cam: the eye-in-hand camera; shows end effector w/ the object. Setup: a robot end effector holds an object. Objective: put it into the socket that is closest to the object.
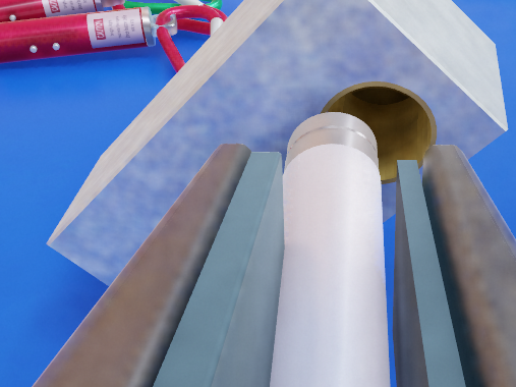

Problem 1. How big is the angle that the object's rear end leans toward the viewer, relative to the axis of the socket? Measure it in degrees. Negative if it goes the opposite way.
-3

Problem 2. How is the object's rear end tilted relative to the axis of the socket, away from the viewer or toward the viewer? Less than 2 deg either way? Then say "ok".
Away

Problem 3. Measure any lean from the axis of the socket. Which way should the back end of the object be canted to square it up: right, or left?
It should be canted left.

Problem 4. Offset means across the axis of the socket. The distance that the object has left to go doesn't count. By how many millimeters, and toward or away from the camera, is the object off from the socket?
3.8 mm toward the camera.

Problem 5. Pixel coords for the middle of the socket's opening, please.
(375,135)

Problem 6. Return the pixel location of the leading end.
(332,143)

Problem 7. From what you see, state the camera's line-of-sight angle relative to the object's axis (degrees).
36 deg

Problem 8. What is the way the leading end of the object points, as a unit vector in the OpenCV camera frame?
[0.05, -0.64, 0.77]

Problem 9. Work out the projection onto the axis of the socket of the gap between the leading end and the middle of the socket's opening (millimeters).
9.8 mm

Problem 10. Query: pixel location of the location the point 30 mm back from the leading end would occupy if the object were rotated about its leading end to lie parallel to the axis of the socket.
(302,298)

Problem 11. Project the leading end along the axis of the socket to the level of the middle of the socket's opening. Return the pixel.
(339,107)

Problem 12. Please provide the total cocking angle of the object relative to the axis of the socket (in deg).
5 deg
